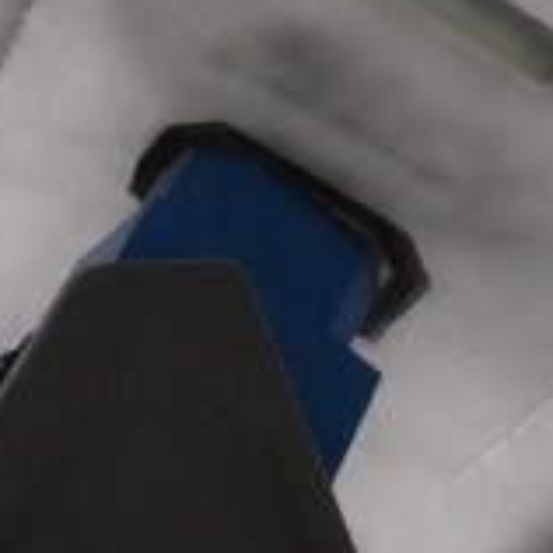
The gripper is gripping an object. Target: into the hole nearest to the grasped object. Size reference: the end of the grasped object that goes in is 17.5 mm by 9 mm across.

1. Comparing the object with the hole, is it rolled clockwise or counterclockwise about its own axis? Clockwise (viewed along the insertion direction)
Clockwise
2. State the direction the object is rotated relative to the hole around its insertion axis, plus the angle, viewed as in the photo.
clockwise, 10°
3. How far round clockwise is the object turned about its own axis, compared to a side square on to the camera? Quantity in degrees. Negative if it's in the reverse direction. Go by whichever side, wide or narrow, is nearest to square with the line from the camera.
16
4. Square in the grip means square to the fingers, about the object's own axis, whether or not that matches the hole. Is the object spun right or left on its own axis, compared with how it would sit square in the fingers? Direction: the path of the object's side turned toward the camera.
Right
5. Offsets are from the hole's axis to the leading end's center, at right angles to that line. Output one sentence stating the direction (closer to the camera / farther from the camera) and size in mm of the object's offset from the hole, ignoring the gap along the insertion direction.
The object is 3 mm closer to the camera.
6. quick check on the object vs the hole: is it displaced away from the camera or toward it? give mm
toward the camera, 3 mm
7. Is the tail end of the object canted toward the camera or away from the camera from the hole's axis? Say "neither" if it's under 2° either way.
neither
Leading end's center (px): (280, 220)
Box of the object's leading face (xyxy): [160, 139, 377, 308]
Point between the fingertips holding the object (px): (105, 314)
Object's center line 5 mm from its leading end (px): (255, 267)
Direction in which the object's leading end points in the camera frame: [0.37, -0.69, 0.62]
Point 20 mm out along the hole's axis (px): (178, 423)
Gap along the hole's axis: 2 mm
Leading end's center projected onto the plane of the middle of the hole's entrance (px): (289, 203)
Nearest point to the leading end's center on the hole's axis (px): (273, 240)
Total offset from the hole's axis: 3 mm
